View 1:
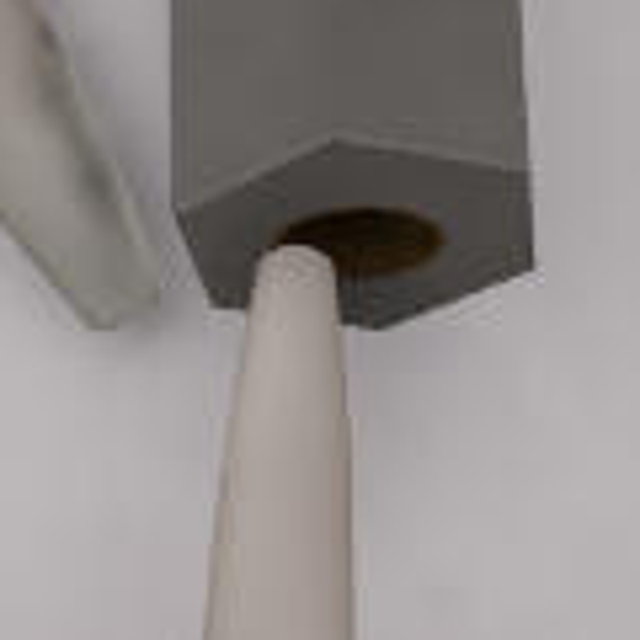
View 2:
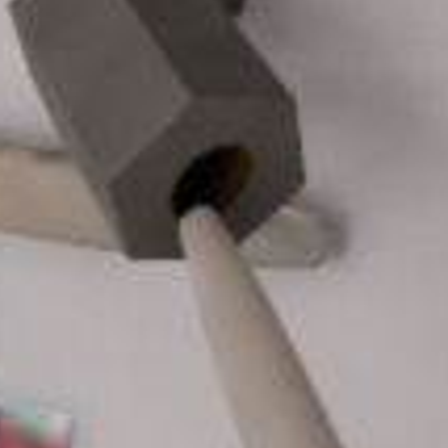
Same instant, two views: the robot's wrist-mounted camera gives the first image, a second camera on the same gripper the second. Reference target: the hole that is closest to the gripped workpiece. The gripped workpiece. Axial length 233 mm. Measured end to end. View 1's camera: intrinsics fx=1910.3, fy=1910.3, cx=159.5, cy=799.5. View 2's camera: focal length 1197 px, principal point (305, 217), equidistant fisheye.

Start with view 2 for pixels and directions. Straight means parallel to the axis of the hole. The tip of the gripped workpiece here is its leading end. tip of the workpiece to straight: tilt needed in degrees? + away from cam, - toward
-3°
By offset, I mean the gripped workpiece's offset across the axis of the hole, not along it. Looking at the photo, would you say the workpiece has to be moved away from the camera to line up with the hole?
No
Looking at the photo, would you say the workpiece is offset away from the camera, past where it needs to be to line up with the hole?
Yes
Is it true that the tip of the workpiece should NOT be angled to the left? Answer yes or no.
no
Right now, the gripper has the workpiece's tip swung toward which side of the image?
Right
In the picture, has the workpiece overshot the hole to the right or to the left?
It has overshot to the left.
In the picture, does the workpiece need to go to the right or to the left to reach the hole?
It needs to go to the right.
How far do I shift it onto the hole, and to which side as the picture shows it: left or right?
5.2 mm to the right
